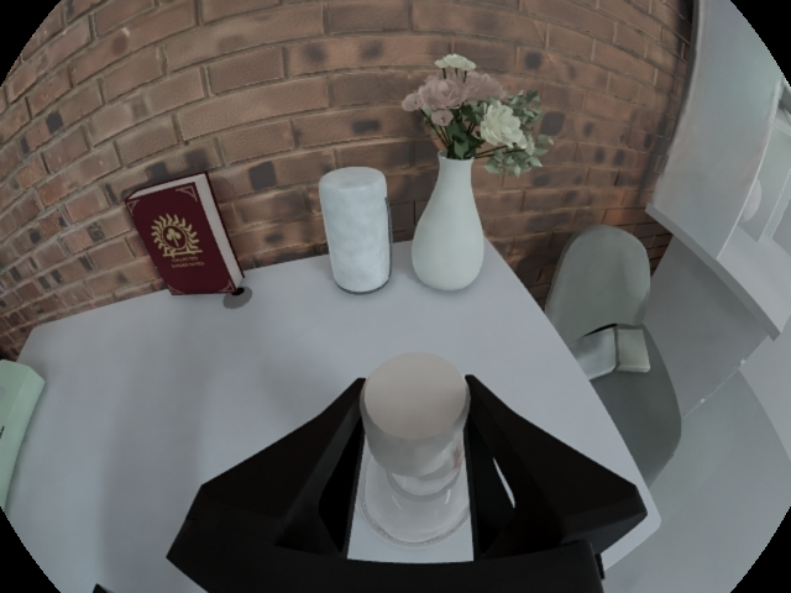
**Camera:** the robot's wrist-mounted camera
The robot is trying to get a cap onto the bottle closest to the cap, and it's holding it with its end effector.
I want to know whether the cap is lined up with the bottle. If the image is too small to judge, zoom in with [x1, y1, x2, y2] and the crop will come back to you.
[300, 330, 490, 520]
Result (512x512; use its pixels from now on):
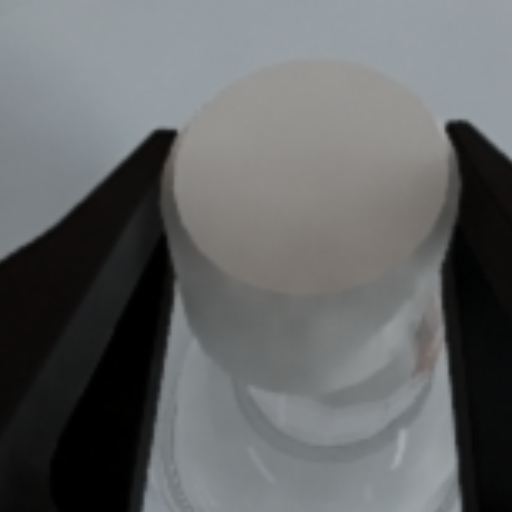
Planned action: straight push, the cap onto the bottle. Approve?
Not yet. Tilt the cap's back end 5 degrees to the near side, pivoting on its leading end. Shift the cap 6.4 mm right and 2.7 mm to the near side. Then push it straight on.
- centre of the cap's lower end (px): (306, 275)
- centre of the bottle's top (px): (343, 317)
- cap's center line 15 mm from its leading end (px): (308, 226)
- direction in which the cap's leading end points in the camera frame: [0.03, 0.77, 0.63]
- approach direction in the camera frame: [0.02, 0.72, 0.69]
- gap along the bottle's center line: 9.7 mm
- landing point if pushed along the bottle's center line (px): (304, 296)
